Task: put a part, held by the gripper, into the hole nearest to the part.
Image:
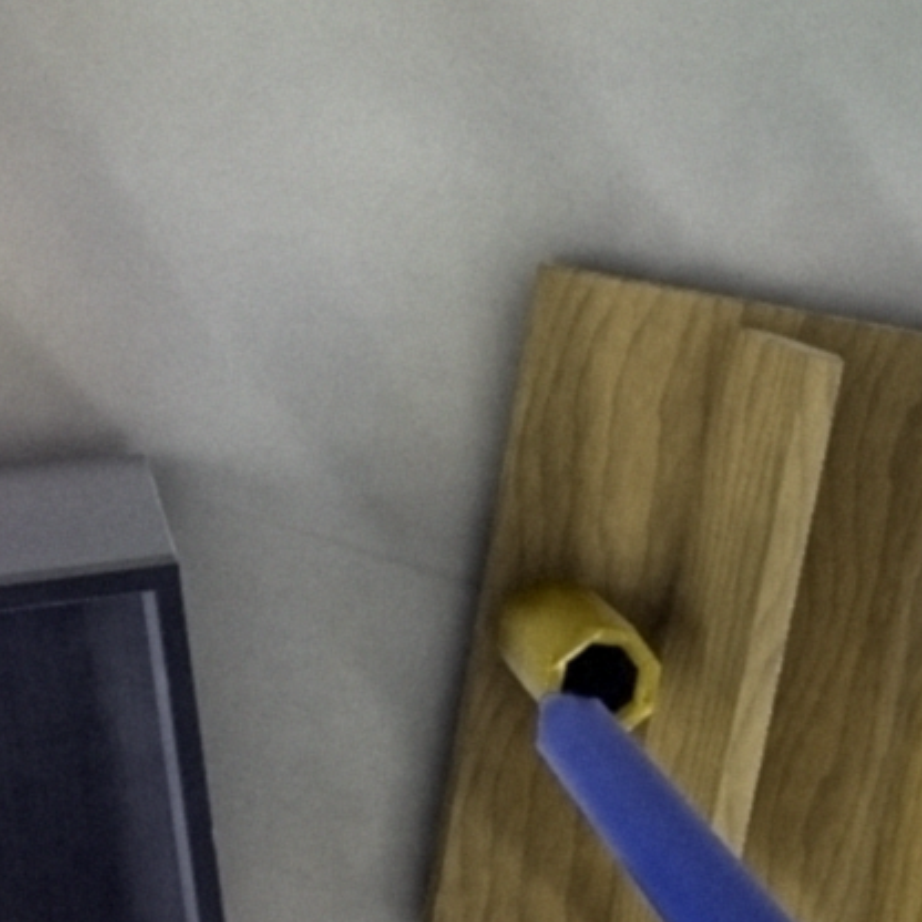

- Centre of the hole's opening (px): (602, 683)
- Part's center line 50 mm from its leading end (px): (655, 833)
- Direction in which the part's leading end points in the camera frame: [-0.33, -0.24, 0.91]
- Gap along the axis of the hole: 9.2 mm
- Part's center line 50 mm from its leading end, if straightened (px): (662, 836)
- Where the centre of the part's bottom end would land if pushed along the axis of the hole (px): (531, 678)
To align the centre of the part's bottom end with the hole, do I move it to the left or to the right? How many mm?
Right, 10.3 mm
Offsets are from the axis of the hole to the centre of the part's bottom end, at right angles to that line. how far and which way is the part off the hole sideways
10.3 mm left
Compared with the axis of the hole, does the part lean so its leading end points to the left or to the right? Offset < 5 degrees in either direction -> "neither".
neither
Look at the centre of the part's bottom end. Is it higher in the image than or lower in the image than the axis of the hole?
Higher
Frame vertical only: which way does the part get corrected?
Toward the bottom
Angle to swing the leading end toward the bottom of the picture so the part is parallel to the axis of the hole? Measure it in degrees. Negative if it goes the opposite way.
-1
